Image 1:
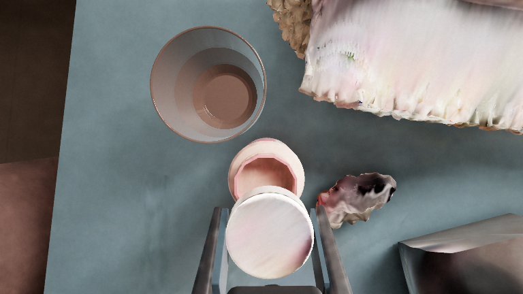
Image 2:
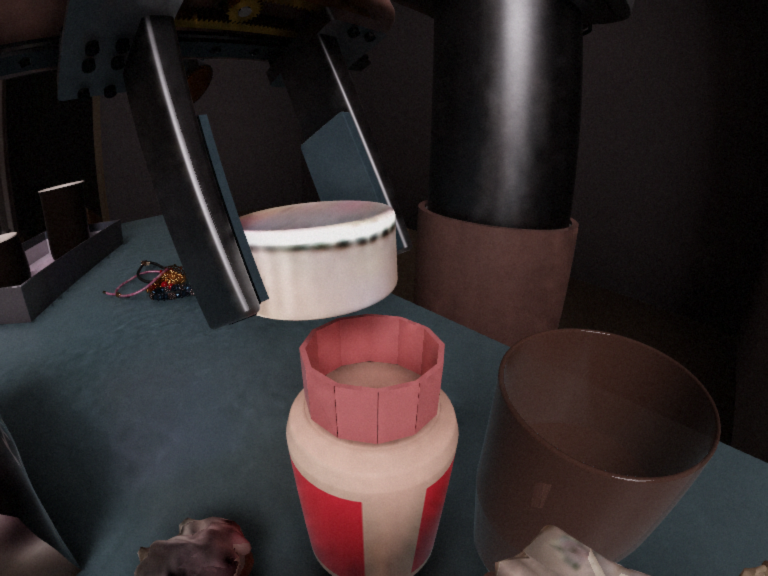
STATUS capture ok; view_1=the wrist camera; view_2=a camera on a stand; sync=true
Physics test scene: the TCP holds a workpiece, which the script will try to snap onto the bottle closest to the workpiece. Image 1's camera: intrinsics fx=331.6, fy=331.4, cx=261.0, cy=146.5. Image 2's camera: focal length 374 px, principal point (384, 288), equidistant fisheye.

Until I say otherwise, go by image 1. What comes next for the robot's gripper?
Swing the workpiece's rear end 4.0° toward the top of the picture, pivoting on its leading end. Shift the workpiece 1.8 mm to the left and 17.4 mm toward the top of the picture. Then push it straight on.
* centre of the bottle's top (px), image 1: (265, 186)
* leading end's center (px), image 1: (269, 223)
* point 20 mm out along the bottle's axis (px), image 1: (265, 193)
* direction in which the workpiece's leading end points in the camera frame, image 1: [0.00, -0.13, 0.99]
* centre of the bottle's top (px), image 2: (372, 346)
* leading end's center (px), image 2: (316, 286)
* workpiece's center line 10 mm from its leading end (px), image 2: (312, 248)
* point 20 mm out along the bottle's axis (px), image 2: (373, 268)
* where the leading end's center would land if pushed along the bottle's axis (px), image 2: (318, 325)
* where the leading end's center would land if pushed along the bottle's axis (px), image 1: (269, 217)
